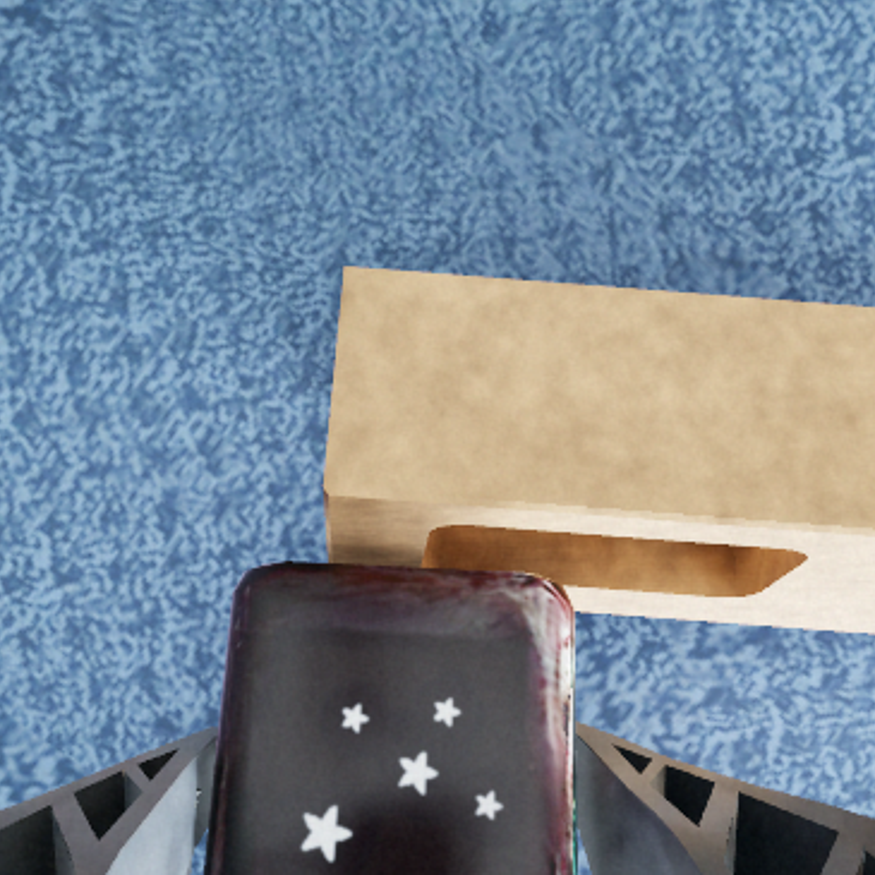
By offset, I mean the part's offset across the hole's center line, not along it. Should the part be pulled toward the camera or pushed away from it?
pulled
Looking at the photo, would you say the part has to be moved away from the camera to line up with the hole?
No
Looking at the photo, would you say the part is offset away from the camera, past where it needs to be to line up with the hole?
Yes
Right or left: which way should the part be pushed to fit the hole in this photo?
It should be pushed to the right.
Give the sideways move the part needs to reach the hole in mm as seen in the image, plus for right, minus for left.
+20 mm
